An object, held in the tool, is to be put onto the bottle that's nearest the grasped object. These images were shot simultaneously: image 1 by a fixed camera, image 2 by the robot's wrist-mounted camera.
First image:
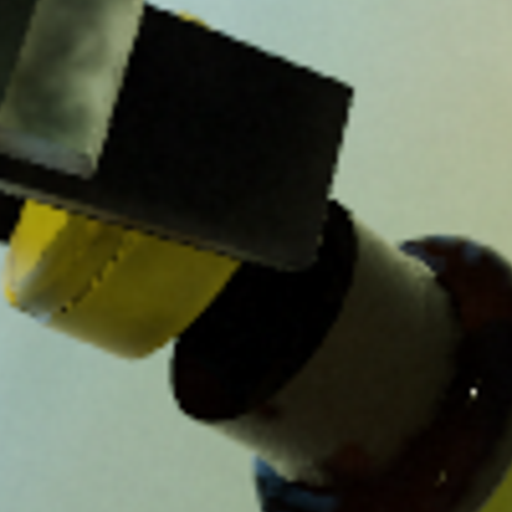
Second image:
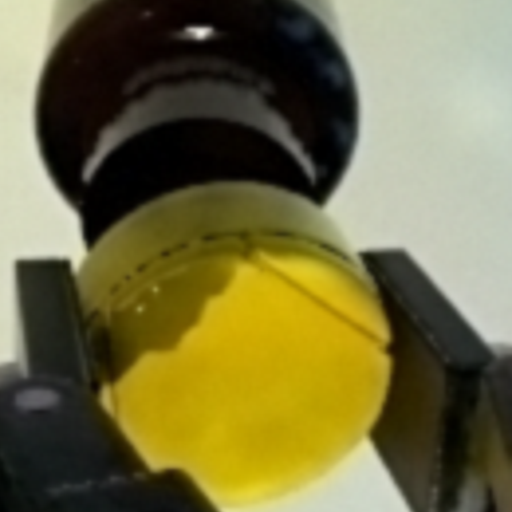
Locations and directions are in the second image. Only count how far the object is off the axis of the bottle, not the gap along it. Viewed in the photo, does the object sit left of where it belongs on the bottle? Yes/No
No
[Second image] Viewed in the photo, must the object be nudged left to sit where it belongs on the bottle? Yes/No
Yes
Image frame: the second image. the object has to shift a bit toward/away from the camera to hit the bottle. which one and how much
toward, 6 mm
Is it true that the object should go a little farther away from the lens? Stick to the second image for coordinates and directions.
No
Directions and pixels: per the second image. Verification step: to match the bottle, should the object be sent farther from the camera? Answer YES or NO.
NO
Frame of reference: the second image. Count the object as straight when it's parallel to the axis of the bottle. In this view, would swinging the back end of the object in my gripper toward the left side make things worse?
No
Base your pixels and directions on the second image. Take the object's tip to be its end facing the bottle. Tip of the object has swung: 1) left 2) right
1
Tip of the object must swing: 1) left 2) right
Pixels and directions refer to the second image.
2
